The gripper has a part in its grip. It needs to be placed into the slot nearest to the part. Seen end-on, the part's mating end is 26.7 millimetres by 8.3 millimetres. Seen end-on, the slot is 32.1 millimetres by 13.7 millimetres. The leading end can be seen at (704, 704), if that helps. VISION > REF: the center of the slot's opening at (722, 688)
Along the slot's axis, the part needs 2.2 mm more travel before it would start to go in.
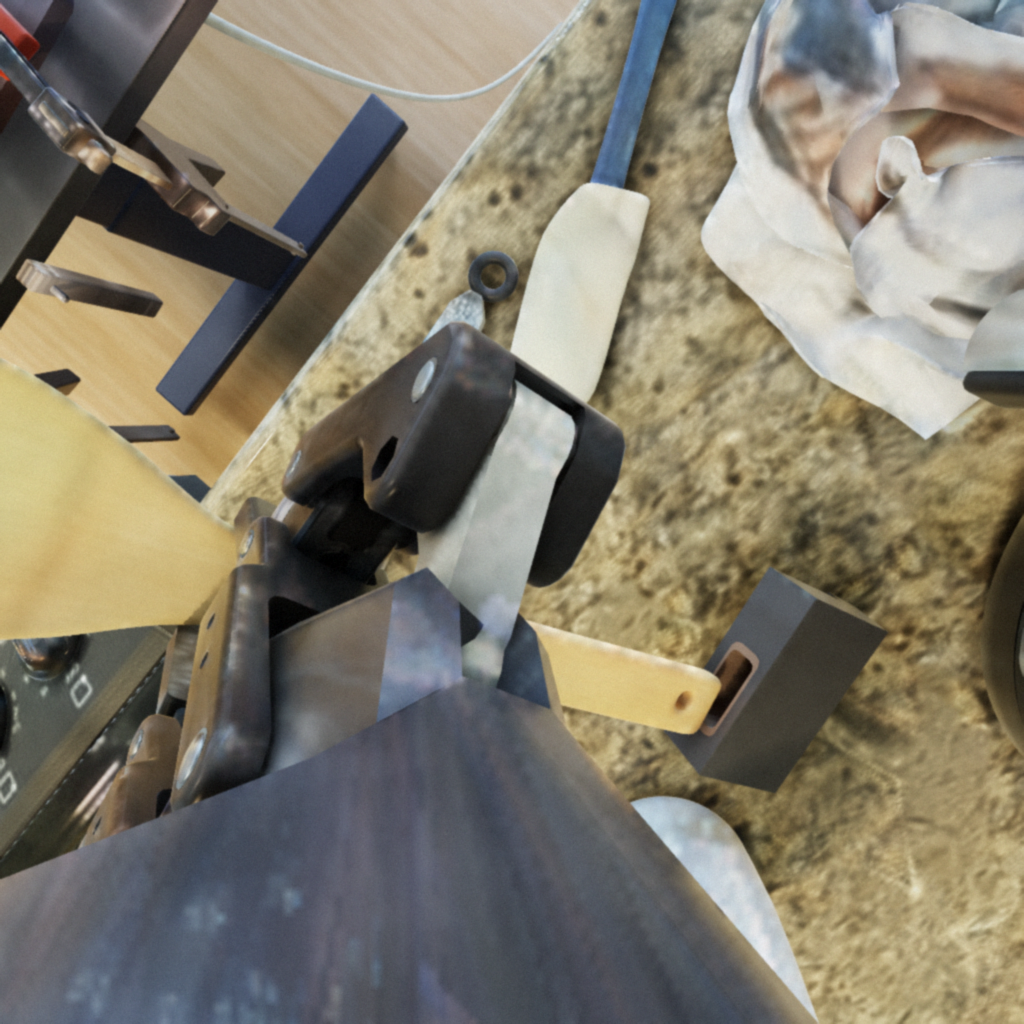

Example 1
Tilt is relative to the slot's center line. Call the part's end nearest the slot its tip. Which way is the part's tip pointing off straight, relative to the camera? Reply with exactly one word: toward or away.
away
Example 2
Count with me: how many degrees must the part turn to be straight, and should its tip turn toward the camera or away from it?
8 degrees, toward the camera.
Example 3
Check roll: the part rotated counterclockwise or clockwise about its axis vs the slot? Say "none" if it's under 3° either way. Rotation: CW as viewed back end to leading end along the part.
counterclockwise
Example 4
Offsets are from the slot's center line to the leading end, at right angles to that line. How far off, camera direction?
5 mm too far from the camera.
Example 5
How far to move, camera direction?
5 mm toward the camera.
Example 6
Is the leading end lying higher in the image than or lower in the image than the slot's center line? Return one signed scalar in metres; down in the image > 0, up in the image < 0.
+0.008
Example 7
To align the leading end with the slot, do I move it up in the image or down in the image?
up
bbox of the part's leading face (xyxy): [686, 676, 723, 732]
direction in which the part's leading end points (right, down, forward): [0.75, 0.32, 0.59]
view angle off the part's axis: 35°
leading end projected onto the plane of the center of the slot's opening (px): (708, 705)
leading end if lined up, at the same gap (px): (719, 687)
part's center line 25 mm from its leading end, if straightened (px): (660, 690)
